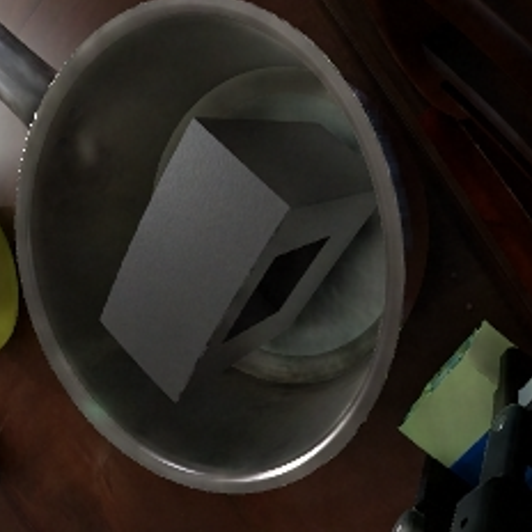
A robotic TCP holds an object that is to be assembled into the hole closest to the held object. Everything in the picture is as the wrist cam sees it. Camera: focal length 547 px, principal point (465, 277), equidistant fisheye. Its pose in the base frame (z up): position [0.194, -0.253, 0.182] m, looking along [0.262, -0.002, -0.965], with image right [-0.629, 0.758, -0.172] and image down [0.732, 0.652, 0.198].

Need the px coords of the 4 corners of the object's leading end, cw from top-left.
(484, 319), (462, 358), (397, 429), (427, 383)
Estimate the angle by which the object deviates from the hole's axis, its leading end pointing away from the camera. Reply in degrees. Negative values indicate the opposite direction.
0
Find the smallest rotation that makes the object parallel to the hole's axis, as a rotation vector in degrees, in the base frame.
[0, 0, -1]
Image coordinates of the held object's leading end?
(442, 372)
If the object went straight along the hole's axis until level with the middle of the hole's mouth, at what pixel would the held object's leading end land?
(304, 251)
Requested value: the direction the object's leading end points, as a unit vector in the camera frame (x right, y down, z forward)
[-0.77, -0.64, 0.00]
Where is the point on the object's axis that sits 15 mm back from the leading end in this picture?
(480, 403)
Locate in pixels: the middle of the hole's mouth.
(277, 287)
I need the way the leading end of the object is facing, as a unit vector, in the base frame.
[0.01, -1.00, 0.00]
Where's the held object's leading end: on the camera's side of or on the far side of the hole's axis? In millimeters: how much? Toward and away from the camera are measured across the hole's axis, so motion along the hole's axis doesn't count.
Can't tell exactly from this view: somewhere between 13.0 mm to the camera's side and 0.0 mm. A closer look or another angle would help.
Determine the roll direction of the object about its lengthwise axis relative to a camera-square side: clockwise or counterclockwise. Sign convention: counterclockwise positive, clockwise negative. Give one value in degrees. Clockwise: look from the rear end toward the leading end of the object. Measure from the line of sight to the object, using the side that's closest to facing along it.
+29
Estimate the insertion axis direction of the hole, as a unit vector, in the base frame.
[0.00, -1.00, 0.00]
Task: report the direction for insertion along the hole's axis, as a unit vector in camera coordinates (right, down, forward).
[-0.76, -0.65, 0.00]
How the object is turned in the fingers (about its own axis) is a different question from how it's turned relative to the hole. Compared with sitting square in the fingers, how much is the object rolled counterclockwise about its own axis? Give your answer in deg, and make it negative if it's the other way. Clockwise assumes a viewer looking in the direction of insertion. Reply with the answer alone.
-1
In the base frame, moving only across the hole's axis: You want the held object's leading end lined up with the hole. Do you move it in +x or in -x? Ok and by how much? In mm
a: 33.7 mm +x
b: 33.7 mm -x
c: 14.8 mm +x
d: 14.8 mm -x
c
